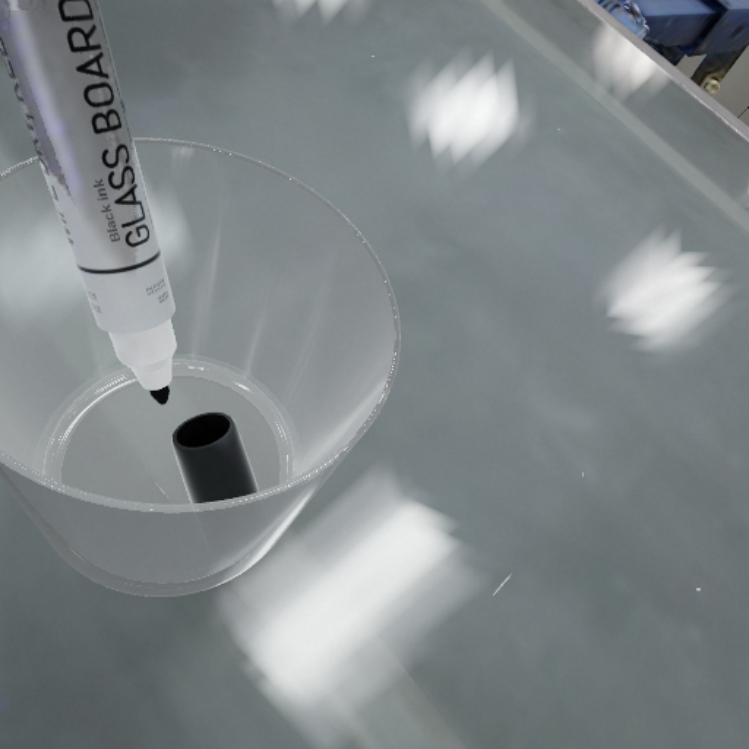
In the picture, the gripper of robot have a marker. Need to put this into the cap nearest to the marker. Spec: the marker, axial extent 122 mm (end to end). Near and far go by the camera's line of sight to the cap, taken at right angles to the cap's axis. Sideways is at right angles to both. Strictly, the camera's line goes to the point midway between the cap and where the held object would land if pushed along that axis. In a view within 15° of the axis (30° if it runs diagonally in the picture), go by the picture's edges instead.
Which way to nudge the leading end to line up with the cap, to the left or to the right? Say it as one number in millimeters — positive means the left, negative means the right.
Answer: -7

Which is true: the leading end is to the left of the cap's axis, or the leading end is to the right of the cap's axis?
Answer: left

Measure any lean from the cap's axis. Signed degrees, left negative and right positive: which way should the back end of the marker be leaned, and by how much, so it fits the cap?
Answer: -3°

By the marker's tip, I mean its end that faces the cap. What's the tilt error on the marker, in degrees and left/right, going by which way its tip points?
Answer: 3° left

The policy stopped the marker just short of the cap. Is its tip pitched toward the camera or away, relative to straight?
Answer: Its tip is pitched away from the camera.

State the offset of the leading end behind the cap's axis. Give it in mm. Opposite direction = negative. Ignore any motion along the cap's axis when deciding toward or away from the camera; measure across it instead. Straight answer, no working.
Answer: -1

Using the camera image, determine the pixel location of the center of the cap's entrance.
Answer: [203, 430]

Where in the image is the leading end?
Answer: [163, 403]

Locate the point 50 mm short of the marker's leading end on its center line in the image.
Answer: [99, 190]

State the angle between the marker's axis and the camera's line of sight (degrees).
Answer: 54 deg

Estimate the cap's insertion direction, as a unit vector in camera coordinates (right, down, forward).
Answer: [0.10, 0.84, 0.53]

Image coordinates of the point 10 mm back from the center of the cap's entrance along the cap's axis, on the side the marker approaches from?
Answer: [192, 397]

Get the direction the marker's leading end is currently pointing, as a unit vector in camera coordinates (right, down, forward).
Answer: [0.01, 0.81, 0.59]

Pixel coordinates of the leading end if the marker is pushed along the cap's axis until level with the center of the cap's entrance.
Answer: [177, 441]

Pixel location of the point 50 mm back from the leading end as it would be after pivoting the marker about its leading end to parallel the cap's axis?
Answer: [82, 186]

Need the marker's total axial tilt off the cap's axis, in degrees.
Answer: 7 deg
